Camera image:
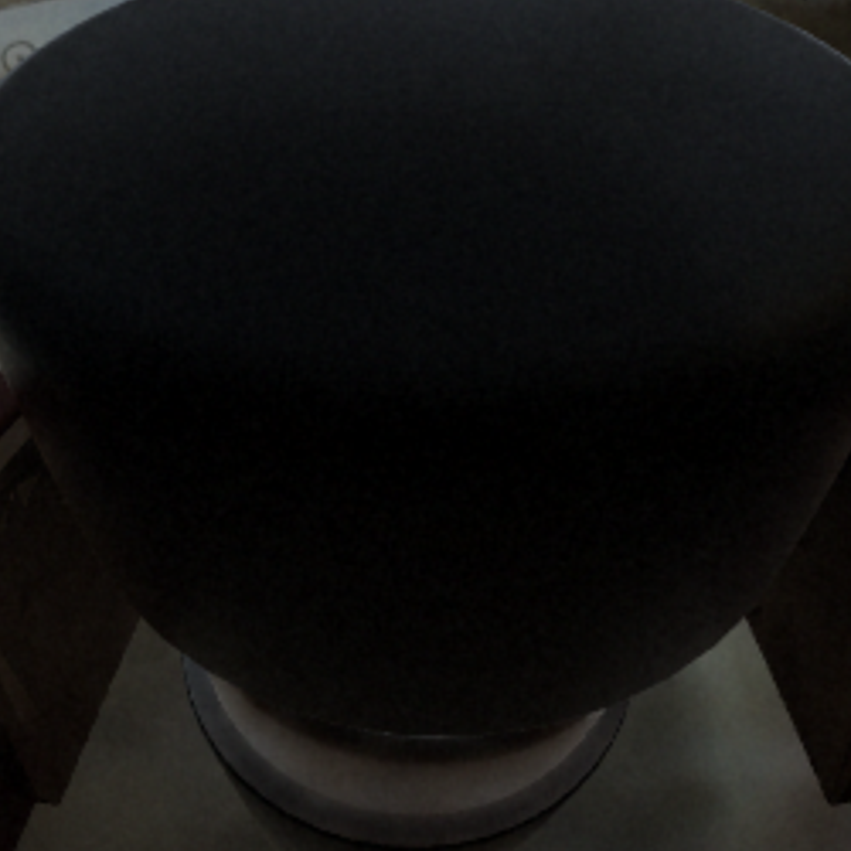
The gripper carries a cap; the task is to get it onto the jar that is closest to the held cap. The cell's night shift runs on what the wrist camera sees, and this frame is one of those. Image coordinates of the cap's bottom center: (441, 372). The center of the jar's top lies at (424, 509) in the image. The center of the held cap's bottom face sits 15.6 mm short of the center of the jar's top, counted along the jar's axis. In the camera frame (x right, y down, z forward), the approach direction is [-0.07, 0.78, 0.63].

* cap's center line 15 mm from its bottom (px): (446, 176)
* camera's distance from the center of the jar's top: 6.4 cm
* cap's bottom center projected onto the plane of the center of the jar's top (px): (427, 505)
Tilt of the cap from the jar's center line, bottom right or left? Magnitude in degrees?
3 deg right
